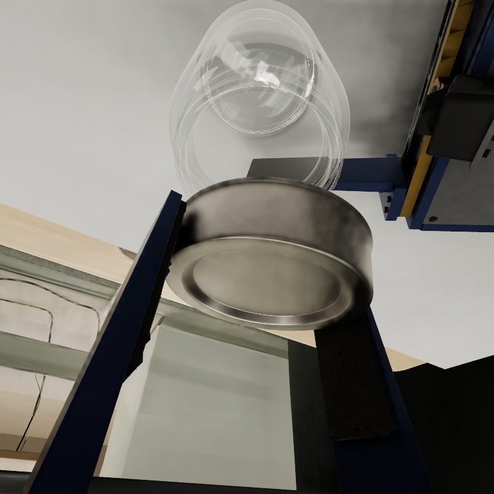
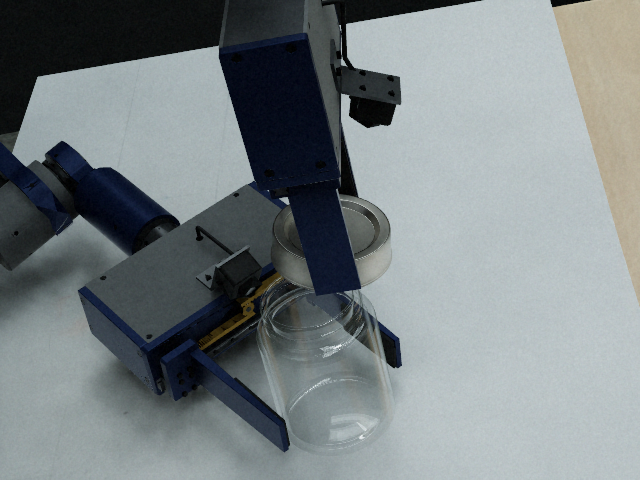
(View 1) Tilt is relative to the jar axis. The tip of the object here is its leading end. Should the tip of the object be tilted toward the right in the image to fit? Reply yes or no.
no
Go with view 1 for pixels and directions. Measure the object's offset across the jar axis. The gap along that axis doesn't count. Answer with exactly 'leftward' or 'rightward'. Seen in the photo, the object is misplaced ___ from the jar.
rightward
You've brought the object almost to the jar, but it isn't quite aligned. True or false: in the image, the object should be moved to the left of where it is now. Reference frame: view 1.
True
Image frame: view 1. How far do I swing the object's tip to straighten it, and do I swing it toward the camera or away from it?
8.5°, away from the camera
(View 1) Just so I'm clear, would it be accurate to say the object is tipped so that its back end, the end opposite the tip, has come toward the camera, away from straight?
No
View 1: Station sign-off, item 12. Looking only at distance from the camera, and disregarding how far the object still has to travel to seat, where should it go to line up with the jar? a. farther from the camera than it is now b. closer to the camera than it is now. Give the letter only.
b
